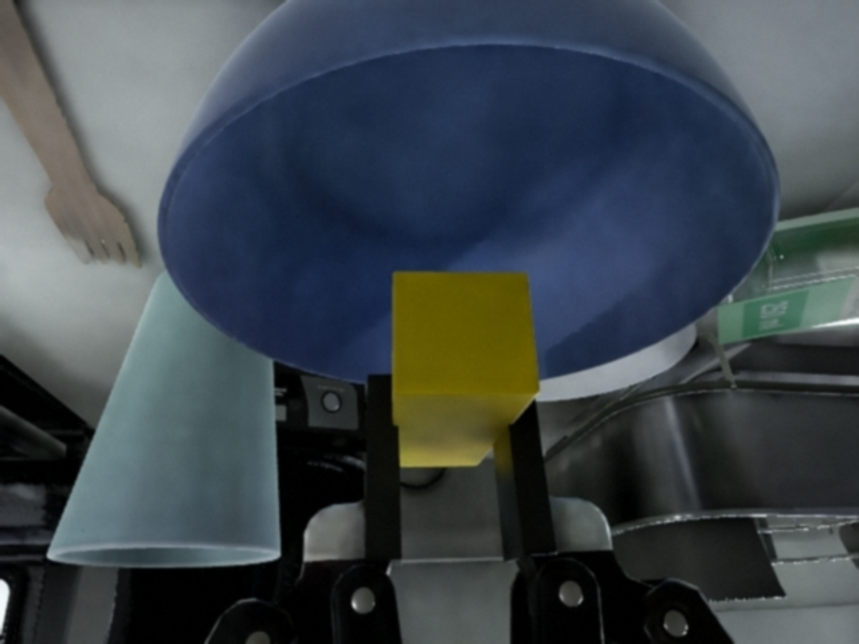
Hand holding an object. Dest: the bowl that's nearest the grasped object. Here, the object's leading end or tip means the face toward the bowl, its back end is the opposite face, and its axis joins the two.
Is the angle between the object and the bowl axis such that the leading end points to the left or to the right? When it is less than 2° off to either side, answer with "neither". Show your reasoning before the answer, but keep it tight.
Leading end at (443, 345)
20 mm back along its center line: (446, 423)
If it were straight, that would be at (447, 421)
The difference has a component of 1.5 px to the left
At about 4.16 px/mm, that's 1.5 / 4.16 = 0.4 mm
Its back end leans asin(0.4 / 20) = 1° that way, so its leading end points to the right
=> neither

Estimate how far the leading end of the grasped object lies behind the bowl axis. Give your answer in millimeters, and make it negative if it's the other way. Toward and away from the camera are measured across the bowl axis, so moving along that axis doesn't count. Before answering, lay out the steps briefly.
Leading end at (443, 345), bowl at (462, 287)
Gap along the axis ≈ 26.7 mm
Pushed straight in, it lands at (439, 258)
Its miss has a component of 30.7 px toward the viewer
Scale that way ≈ 1.85 px/mm
Offset = 30.7 / 1.85 = 16.6 mm
=> -16.6

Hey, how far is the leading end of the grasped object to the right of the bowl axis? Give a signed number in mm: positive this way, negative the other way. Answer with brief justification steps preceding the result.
Leading end at (443, 345), bowl at (462, 287)
Gap along the axis ≈ 26.7 mm
Pushed straight in, it lands at (439, 258)
Its miss has a component of 21.1 px to the left
Scale that way ≈ 3.44 px/mm
Offset = 21.1 / 3.44 = 6.1 mm
=> -6.1

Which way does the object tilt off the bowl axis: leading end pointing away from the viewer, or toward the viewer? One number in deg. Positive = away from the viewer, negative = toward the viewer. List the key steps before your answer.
Leading end at (443, 345)
20 mm back along its center line: (446, 423)
If it were straight, that would be at (447, 421)
The difference has a component of 1.9 px away from the viewer
At about 1.26 px/mm, that's 1.9 / 1.26 = 1.5 mm
Its back end leans asin(1.5 / 20) = 4° that way, so its leading end points toward the viewer
=> -4
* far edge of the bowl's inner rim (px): (465, 385)
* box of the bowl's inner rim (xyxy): [166, 43, 765, 386]
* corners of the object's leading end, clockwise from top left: (392, 270), (528, 270), (473, 390), (393, 390)
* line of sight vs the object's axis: 69°
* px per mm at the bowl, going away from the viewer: 1.7
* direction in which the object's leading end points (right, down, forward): [-0.02, -0.92, 0.39]
